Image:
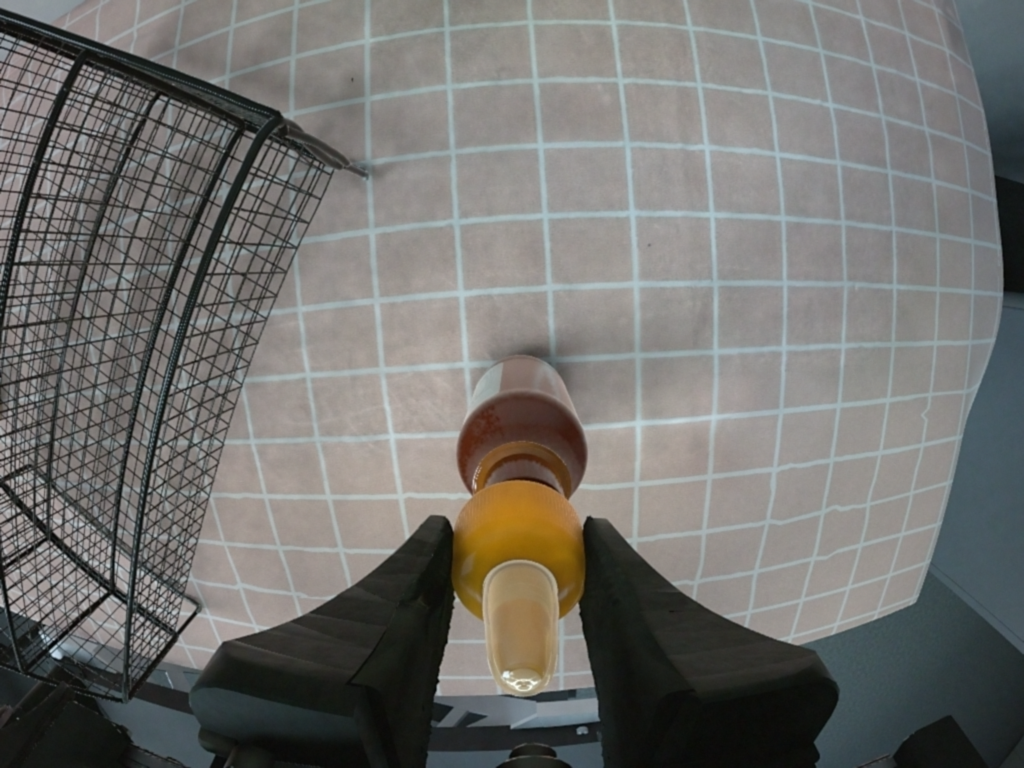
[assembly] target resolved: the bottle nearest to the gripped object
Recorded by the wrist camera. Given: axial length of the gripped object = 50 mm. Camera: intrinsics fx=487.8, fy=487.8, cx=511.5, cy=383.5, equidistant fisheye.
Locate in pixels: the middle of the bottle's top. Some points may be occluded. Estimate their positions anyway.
x=523, y=515
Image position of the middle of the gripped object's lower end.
x=518, y=537
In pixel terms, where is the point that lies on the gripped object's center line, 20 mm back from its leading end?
x=517, y=583
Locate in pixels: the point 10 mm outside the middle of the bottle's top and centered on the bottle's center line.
x=524, y=533
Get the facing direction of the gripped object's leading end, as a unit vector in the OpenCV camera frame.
[0.01, -0.21, 0.98]
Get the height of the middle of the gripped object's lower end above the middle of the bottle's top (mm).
17
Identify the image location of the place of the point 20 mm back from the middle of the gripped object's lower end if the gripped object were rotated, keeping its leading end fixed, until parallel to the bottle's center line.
x=518, y=584
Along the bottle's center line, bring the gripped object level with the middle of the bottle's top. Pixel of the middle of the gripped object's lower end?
x=517, y=507
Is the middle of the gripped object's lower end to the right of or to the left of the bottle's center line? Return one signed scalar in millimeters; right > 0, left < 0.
-2
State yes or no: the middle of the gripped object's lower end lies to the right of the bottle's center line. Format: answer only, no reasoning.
no
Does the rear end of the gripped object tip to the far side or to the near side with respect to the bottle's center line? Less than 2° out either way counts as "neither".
neither
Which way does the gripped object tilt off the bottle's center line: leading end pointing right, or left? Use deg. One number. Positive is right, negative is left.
0
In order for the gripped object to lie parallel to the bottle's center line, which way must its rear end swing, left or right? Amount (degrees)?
0°
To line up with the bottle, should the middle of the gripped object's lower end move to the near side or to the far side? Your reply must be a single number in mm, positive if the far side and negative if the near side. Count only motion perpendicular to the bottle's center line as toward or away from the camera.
+3
